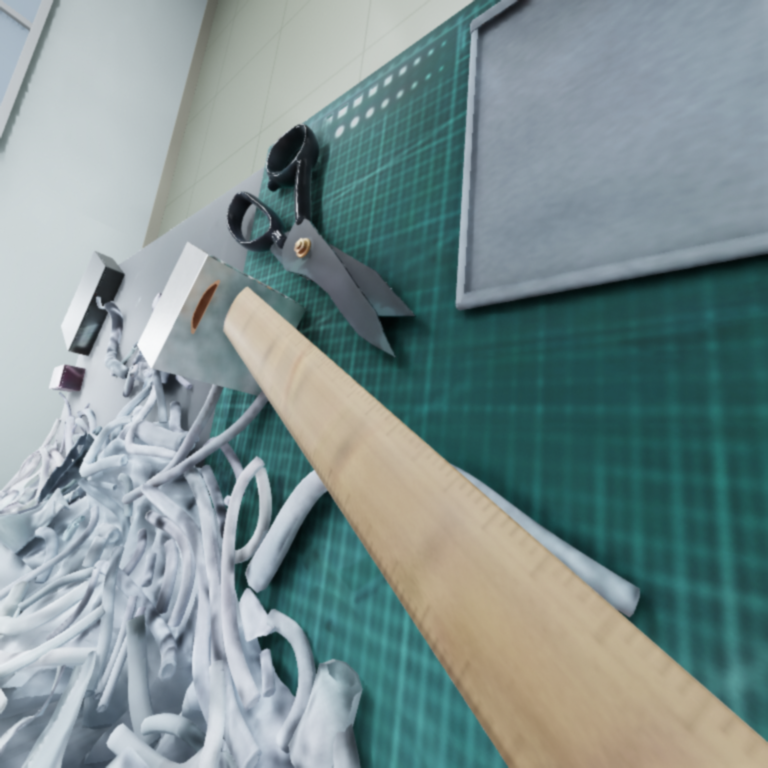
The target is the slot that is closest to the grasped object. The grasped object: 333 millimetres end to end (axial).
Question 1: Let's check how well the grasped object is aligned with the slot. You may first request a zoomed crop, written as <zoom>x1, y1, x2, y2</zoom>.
<zoom>150, 210, 340, 400</zoom>
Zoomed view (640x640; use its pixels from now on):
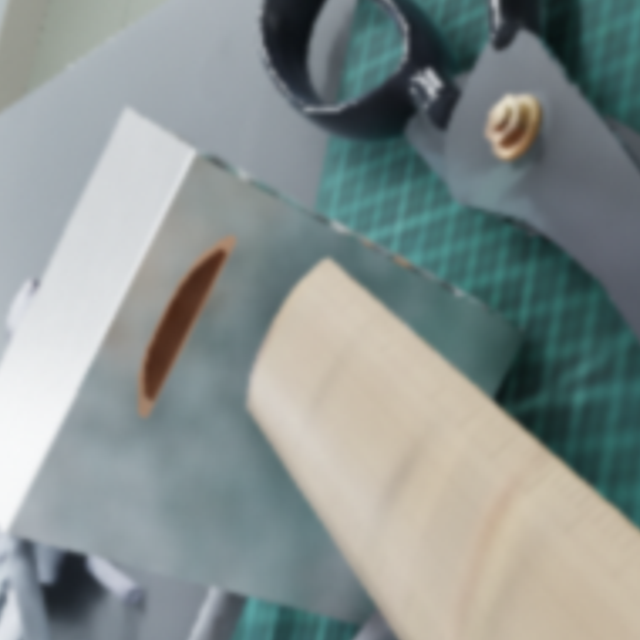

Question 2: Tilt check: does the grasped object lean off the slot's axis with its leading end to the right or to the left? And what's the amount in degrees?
8° right

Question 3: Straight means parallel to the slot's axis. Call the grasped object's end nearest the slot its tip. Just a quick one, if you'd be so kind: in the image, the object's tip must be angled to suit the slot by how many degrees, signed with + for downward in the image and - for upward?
-5°

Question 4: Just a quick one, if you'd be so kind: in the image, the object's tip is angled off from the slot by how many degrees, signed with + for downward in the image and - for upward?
+5°

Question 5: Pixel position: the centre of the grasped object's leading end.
(281,331)

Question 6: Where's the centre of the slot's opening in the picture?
(176,322)

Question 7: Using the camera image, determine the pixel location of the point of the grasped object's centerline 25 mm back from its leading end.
(322,379)

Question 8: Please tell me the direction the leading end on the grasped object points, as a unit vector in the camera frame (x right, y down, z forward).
[-0.53, -0.42, 0.74]

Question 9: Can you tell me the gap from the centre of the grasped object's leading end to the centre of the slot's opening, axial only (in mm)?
18

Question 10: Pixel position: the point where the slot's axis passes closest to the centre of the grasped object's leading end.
(217,359)

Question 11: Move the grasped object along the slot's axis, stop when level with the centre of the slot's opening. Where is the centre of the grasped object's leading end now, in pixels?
(238,297)

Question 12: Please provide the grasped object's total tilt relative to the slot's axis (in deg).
9
